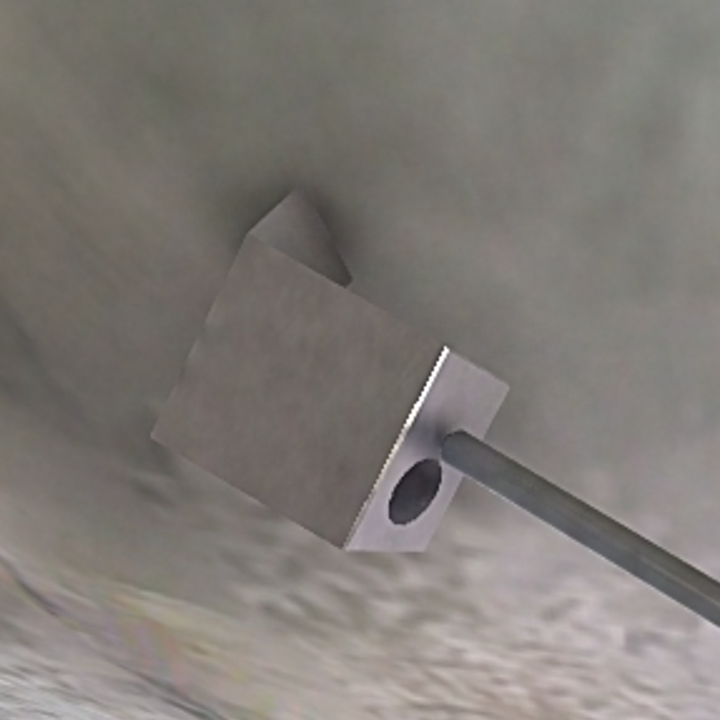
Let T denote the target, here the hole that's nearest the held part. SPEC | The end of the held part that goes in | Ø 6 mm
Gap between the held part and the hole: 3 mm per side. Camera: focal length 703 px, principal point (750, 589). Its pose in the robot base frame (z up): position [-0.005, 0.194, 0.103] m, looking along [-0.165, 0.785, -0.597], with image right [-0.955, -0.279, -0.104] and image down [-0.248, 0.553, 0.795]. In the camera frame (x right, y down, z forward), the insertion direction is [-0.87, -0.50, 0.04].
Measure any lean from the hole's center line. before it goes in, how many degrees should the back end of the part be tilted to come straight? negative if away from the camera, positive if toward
-5°
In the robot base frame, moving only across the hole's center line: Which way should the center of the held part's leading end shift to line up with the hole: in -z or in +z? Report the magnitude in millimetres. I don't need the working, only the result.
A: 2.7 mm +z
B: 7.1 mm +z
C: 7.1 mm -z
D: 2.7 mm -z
B
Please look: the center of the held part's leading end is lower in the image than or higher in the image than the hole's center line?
Higher
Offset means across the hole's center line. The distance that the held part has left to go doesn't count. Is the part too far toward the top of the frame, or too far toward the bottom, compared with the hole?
Too far toward the top
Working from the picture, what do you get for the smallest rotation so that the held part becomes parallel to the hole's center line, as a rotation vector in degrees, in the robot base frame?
[-1, -3, -3]
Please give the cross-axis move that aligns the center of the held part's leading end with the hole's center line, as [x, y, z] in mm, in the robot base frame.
[2.5, 5.4, 7.1]
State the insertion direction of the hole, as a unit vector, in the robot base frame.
[0.94, 0.00, -0.33]
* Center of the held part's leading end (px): (448, 443)
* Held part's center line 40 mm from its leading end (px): (662, 570)
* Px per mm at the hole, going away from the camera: 3.3
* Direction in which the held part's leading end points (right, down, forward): [-0.85, -0.50, 0.12]
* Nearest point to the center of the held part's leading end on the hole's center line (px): (418, 493)
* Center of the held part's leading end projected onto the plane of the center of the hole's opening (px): (446, 441)
